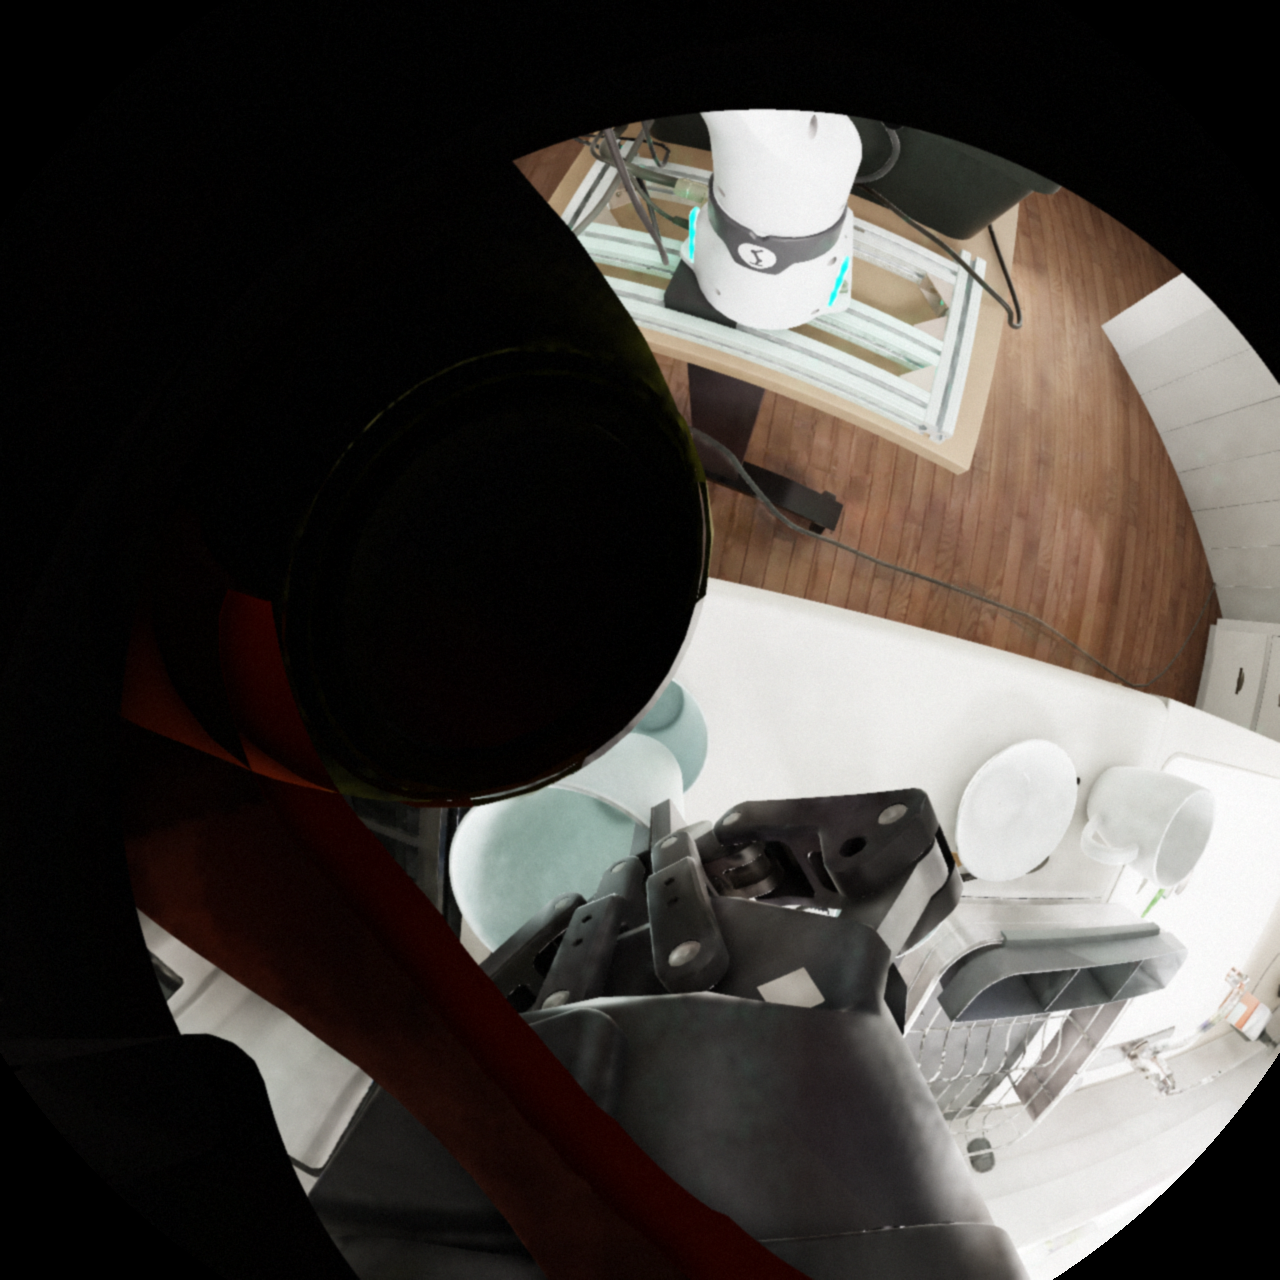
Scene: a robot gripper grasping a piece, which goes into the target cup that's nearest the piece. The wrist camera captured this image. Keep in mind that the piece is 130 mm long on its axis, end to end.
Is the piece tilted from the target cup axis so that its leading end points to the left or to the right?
right

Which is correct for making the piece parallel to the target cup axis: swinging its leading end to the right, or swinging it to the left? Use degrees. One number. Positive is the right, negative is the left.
-5

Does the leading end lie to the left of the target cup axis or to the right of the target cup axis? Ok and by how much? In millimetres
right, 8 mm

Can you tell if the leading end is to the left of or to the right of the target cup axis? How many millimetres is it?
right, 8 mm

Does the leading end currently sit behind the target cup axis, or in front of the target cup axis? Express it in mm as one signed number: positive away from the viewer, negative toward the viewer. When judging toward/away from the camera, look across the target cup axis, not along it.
18

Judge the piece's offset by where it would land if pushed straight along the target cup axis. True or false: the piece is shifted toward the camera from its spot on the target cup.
False
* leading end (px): (633, 779)
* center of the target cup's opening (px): (632, 741)
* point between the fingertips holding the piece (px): (668, 829)
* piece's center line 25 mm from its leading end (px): (624, 794)
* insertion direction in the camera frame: [0.10, -0.08, 0.99]
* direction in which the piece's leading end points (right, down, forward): [0.18, -0.08, 0.98]
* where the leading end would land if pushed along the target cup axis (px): (635, 774)
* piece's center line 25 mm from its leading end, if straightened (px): (628, 795)
